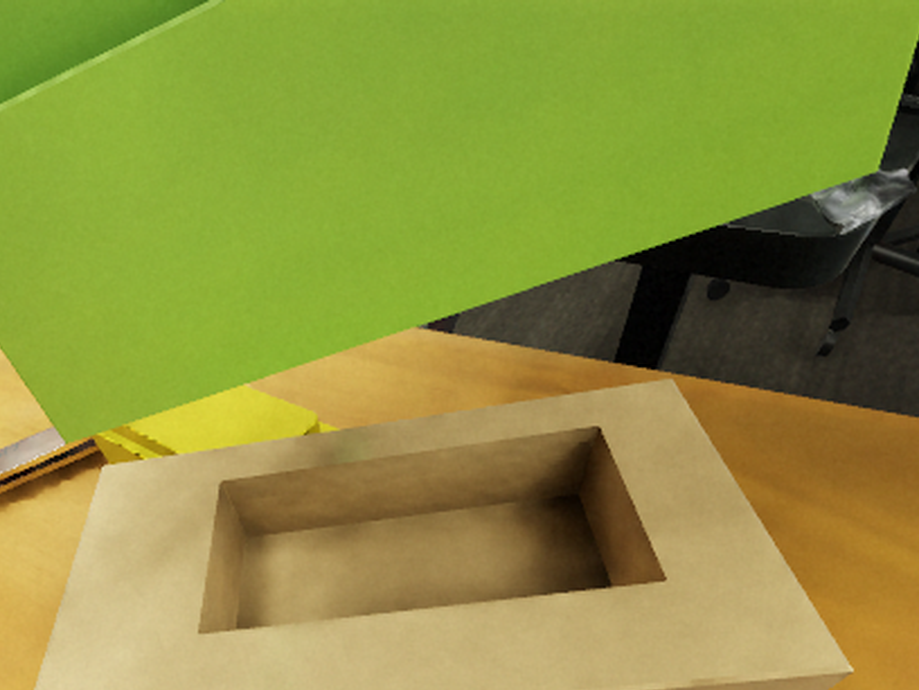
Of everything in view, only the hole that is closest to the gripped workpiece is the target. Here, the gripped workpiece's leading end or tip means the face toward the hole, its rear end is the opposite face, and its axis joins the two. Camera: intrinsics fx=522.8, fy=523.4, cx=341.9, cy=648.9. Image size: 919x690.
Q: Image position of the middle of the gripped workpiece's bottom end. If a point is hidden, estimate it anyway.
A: (396, 288)

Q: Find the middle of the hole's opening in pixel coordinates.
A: (410, 523)

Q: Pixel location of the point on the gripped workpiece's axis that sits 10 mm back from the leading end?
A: (372, 156)

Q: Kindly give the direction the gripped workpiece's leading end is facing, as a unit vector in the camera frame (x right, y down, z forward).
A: [0.28, 0.68, 0.67]

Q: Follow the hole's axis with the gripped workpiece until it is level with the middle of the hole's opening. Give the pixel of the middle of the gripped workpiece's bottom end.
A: (409, 525)

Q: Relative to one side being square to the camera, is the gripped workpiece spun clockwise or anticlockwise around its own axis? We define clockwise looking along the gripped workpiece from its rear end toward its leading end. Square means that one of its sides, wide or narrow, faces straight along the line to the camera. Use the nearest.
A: anticlockwise

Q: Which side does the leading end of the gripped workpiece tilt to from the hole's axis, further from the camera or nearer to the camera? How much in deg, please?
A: nearer, 14°

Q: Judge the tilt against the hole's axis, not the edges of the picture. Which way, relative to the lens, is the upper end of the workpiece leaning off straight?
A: Away from the lens

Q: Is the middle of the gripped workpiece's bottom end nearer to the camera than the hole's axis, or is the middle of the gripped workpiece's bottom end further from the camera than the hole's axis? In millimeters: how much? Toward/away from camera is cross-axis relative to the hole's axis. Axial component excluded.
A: nearer, 0.4 mm

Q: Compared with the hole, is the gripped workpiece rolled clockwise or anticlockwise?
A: anticlockwise

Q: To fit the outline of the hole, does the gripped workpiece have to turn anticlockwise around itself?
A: no

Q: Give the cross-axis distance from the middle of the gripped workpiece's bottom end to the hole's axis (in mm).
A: 0.4 mm
